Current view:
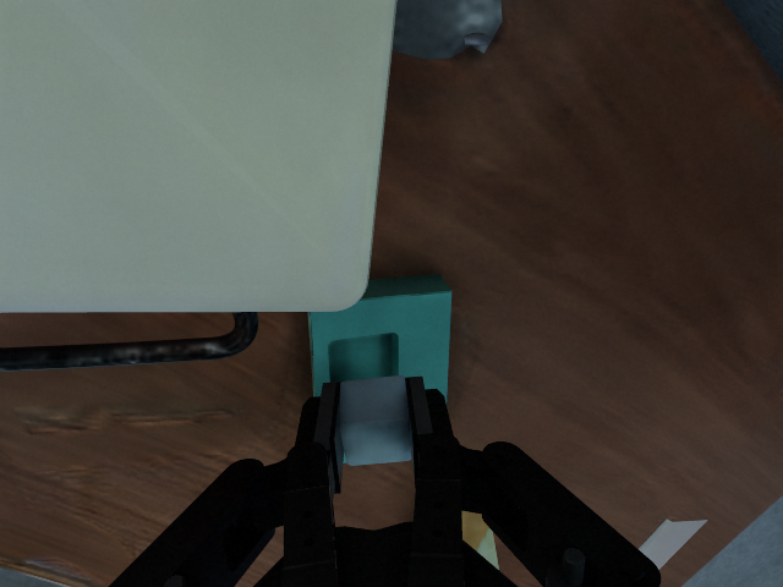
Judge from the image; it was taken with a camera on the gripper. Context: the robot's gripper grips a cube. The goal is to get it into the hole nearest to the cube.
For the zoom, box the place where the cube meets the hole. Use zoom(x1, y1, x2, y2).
zoom(260, 280, 490, 510)
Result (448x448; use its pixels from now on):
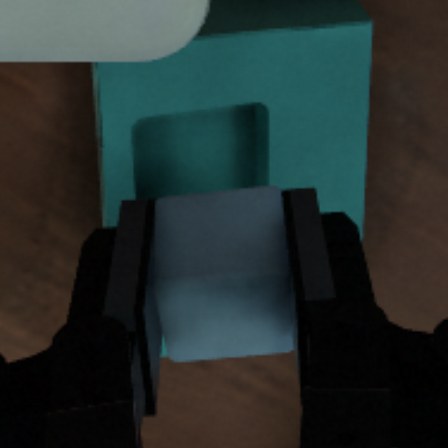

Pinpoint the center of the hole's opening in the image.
[202, 171]

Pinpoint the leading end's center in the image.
[221, 229]

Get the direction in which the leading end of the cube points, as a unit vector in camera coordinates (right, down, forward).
[-0.05, -0.64, 0.76]

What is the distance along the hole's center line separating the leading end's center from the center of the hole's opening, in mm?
26.9 mm

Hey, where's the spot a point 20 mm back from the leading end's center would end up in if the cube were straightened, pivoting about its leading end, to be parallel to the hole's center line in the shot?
[241, 292]

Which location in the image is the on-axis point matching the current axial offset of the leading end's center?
[224, 241]

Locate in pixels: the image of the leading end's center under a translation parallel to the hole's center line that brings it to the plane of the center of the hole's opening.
[199, 159]

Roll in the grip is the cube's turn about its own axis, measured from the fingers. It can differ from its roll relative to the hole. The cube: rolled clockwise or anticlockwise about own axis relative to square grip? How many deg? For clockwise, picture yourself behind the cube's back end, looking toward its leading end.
anticlockwise, 1 deg

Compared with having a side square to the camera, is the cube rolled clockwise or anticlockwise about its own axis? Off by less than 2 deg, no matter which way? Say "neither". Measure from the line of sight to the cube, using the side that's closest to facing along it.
anticlockwise

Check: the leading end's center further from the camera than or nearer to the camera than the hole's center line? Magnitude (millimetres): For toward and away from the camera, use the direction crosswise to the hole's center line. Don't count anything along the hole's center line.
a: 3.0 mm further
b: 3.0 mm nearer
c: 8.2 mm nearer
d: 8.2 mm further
b

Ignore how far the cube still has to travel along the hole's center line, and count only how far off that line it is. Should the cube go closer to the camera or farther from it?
Farther

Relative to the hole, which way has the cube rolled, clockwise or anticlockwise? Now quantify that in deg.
anticlockwise, 5 deg

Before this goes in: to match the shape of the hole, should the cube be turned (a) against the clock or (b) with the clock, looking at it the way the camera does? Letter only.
b

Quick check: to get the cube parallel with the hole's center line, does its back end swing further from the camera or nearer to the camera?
nearer

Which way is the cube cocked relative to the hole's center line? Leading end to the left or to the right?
right

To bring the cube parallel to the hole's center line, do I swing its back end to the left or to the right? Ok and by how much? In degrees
right, 12 deg
